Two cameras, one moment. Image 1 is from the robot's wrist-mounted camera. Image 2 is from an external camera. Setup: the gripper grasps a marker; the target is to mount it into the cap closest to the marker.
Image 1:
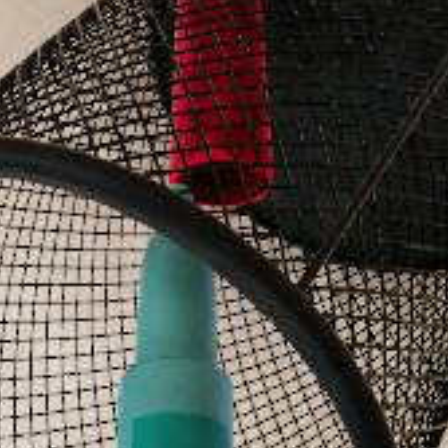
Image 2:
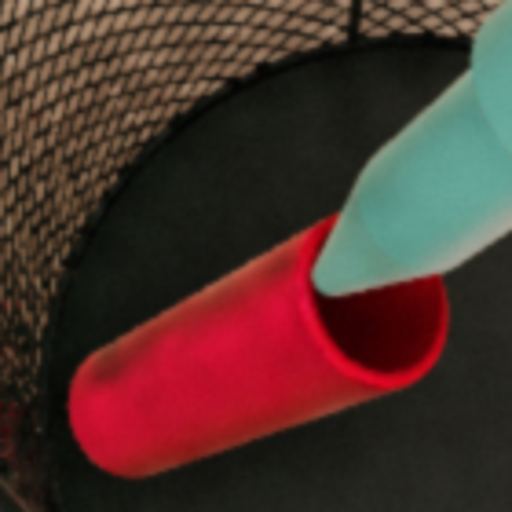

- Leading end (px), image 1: (179, 187)
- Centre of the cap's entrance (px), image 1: (221, 183)
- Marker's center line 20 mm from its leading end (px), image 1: (177, 294)
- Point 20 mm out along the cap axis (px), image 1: (222, 296)
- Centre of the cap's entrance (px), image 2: (377, 296)
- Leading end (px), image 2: (326, 280)
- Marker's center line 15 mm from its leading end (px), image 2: (417, 209)
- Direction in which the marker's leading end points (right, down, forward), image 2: [-0.54, 0.45, 0.71]
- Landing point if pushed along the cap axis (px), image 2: (302, 292)
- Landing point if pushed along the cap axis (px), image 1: (179, 168)

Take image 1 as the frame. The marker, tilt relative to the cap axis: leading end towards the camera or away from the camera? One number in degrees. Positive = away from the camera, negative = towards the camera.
7.8

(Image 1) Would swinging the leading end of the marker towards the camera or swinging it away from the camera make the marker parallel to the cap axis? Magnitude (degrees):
7.8° towards

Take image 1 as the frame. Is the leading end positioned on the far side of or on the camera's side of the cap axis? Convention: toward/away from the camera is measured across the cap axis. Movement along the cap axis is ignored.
Camera's side

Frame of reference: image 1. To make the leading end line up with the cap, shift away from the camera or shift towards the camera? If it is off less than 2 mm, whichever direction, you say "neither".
Away

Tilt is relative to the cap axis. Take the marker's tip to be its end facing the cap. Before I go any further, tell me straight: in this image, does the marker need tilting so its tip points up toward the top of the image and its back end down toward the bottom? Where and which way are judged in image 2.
Yes

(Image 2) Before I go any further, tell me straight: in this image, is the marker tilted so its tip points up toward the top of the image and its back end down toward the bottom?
No
